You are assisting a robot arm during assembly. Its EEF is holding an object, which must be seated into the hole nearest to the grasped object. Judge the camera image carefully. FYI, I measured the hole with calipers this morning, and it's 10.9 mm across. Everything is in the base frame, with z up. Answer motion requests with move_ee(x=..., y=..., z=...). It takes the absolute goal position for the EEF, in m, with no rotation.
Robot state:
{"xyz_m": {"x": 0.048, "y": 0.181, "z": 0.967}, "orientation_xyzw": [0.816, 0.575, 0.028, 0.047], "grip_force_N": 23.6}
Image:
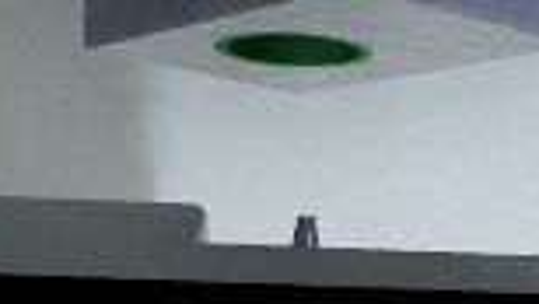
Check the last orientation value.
[0.816, 0.575, 0.028, 0.047]
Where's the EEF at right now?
{"x": 0.048, "y": 0.181, "z": 0.967}
